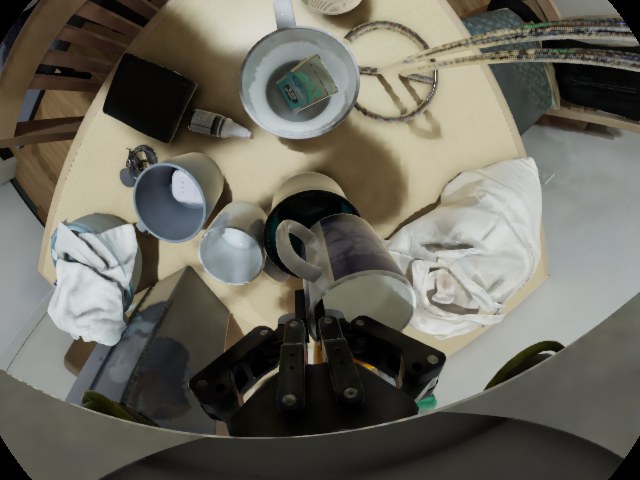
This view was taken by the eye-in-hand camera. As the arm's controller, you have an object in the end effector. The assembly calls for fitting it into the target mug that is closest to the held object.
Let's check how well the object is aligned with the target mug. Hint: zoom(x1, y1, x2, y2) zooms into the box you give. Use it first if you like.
zoom(230, 120, 500, 390)
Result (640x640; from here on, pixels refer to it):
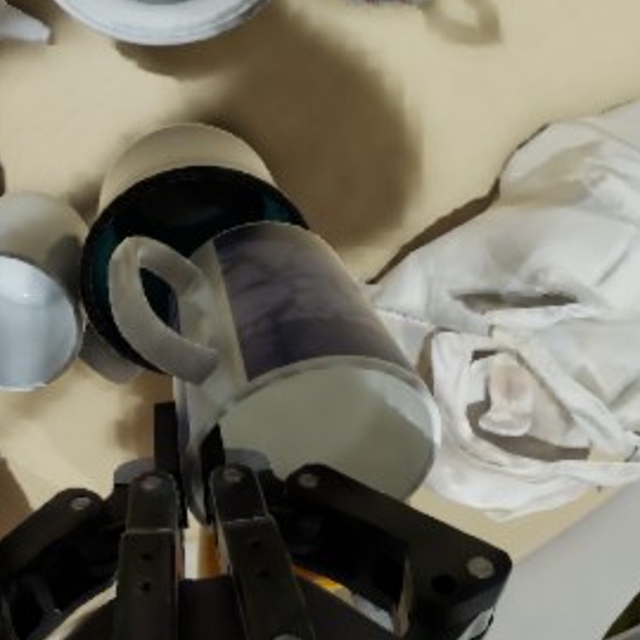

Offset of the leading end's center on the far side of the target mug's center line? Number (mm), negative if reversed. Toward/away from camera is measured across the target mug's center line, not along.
7.4

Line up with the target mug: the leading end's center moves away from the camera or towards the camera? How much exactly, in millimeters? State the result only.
Towards, 7.4 mm

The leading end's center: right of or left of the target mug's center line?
Right

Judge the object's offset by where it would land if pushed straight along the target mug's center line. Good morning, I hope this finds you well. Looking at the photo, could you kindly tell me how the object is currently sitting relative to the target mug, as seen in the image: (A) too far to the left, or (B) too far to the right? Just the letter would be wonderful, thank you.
B
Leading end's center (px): (260, 306)
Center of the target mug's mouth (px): (200, 284)
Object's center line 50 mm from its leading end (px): (286, 380)
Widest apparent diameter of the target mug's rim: 221 px
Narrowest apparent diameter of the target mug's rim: 192 px
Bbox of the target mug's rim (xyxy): [88, 179, 309, 372]
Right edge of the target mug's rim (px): (308, 258)
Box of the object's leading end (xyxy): [168, 221, 348, 380]
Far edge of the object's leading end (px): (274, 377)
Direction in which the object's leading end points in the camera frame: [-0.11, -0.47, 0.88]
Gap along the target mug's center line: 16.7 mm
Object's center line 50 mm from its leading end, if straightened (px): (283, 382)
